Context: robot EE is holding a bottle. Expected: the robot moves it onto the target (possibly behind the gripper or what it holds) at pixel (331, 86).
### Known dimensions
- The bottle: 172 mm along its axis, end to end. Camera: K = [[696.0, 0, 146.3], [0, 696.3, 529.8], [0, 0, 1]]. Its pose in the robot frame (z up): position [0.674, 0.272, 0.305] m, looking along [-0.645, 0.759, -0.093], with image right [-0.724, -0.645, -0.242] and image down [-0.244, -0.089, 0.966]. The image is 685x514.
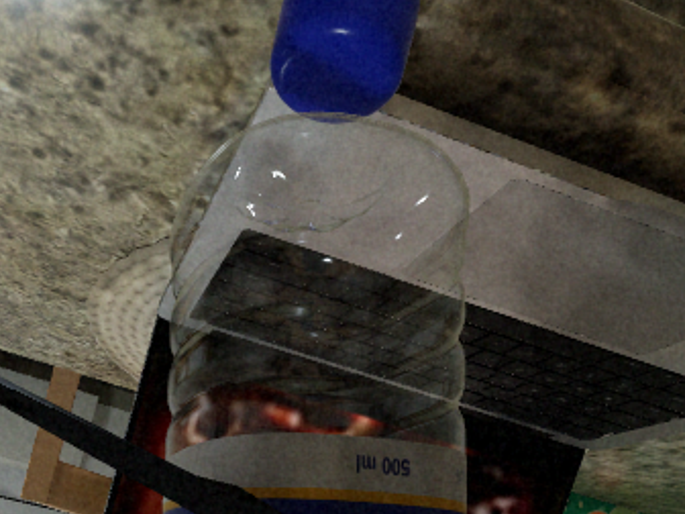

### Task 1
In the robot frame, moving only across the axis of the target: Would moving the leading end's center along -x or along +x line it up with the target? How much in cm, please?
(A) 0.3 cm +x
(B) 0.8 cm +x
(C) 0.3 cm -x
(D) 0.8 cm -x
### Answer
A

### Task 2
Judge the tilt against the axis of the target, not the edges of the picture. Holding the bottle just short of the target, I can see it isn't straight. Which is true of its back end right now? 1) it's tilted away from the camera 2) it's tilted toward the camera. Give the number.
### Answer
1

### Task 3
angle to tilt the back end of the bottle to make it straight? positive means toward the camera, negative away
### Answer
+2°

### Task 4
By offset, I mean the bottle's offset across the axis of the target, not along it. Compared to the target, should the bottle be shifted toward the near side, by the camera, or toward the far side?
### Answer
Toward the near side, 3 mm.

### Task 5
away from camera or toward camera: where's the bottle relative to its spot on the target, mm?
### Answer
away from camera, 3 mm

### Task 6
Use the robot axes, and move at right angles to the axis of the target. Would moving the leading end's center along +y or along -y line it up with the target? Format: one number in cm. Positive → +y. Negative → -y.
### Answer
-0.2

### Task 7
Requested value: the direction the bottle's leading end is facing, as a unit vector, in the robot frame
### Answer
[0.17, 0.12, -0.98]

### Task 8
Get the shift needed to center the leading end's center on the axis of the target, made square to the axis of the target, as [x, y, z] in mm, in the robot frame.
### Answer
[2.5, -1.6, 0.0]

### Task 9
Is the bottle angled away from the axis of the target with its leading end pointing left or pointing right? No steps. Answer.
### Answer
left
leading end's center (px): (310, 182)
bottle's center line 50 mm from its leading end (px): (306, 394)
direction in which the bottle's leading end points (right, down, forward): [0.04, -1.00, 0.08]
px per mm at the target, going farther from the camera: 3.3
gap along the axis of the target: 2.2 cm
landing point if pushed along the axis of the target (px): (331, 95)
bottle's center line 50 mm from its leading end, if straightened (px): (261, 386)
